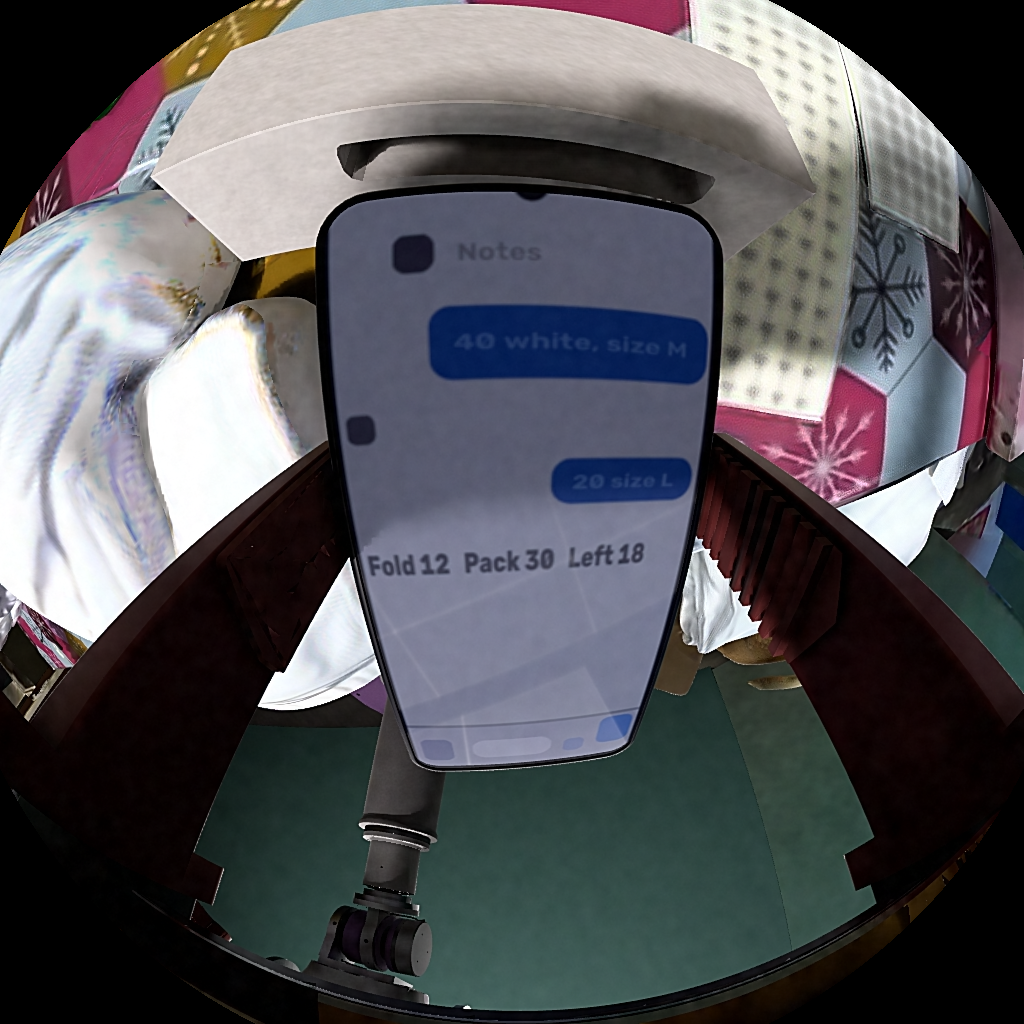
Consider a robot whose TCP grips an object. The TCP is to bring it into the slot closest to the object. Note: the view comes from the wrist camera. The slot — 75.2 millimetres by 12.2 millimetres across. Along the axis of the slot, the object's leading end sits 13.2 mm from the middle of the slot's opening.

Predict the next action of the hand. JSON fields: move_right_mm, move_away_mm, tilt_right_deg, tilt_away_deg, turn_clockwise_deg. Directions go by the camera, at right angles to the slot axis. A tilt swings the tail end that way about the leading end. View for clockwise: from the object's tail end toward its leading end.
{"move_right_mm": 0.6, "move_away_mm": 4.9, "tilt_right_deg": 0, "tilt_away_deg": -19, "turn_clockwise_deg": 0}
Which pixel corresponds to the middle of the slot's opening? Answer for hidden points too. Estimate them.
x=532, y=158
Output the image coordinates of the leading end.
x=529, y=187
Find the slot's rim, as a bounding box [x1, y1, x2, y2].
[336, 134, 711, 202]
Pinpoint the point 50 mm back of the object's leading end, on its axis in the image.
x=529, y=463
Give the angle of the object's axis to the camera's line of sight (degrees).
67°
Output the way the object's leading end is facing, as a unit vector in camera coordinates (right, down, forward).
[0.00, -0.91, -0.41]
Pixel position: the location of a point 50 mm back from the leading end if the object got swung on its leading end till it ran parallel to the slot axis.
x=530, y=478
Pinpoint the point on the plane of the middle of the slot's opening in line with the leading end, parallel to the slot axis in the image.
x=529, y=141
